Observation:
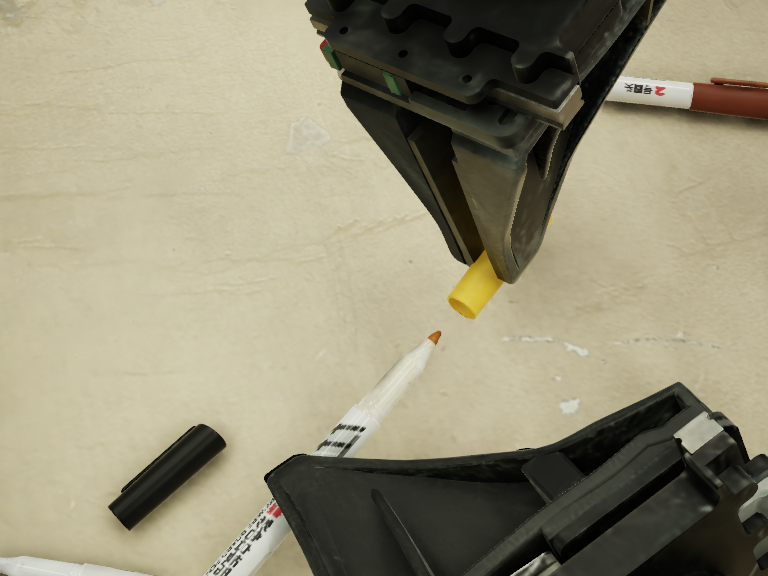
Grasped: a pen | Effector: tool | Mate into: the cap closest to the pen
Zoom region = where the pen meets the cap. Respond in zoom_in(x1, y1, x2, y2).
zoom_in(330, 250, 500, 420)
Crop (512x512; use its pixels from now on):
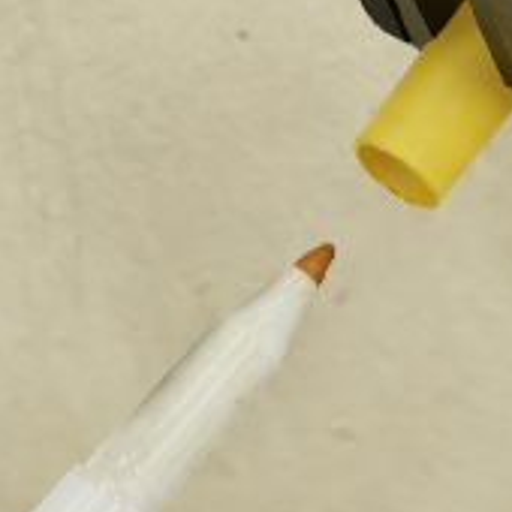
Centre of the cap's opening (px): (394, 175)
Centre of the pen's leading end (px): (332, 245)
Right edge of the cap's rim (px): (431, 203)
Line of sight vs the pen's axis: 76 degrees
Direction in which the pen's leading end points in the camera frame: [0.65, -0.72, 0.25]
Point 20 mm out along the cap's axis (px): (278, 326)
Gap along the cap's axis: 10 mm
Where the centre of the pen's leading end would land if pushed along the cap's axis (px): (392, 167)

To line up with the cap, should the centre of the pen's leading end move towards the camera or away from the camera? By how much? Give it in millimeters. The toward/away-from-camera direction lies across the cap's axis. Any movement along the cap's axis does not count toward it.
Away, 2 mm

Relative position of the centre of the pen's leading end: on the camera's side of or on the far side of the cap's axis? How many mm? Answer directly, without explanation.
Camera's side, 2 mm

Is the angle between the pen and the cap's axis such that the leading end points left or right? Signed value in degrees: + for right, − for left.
3

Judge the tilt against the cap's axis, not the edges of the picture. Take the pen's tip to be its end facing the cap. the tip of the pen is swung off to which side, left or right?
right

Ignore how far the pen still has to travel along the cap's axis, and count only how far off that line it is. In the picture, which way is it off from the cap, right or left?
left

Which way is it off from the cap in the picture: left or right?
Left
